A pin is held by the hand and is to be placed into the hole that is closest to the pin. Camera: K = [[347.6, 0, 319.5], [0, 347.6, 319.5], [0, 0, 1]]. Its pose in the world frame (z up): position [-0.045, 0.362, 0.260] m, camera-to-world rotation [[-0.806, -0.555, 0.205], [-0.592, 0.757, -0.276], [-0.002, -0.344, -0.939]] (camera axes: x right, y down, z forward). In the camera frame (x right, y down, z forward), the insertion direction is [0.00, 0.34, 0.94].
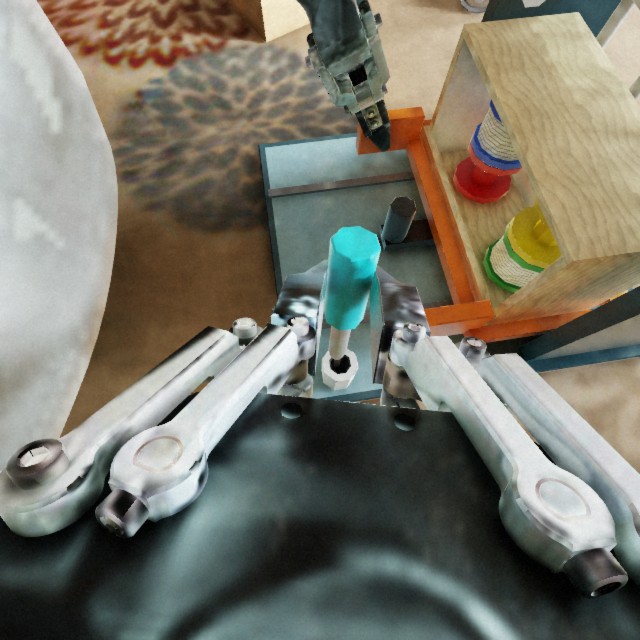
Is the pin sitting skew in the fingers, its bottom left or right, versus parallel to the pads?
Left

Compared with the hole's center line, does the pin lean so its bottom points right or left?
Left

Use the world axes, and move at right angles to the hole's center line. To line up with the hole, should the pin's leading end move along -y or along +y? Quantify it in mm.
3.8 mm -y

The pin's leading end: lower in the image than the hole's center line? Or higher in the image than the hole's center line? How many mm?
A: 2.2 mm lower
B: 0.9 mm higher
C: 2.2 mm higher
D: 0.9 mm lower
A

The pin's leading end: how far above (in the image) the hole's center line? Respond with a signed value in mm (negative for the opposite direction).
-2.2

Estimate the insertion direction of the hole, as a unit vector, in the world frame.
[0.00, 0.00, -1.00]

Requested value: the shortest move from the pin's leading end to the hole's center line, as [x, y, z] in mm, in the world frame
[-1.5, -3.8, 0.0]

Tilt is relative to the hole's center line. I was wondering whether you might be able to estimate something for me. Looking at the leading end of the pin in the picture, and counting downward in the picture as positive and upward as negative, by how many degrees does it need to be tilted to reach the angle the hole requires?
-14°

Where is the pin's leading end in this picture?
(336, 355)

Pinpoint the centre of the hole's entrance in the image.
(340, 363)

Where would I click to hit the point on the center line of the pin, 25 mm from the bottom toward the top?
(340, 332)

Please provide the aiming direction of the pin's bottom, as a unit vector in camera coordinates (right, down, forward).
[-0.04, 0.55, 0.83]

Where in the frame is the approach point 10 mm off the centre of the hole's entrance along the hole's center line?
(340, 359)

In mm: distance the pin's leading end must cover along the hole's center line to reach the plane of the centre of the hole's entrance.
Unclear when looking along the axis: roughly 14 to 37 mm. A look from the side would settle it.

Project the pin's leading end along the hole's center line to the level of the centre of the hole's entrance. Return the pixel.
(334, 366)

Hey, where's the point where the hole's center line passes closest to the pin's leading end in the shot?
(342, 352)
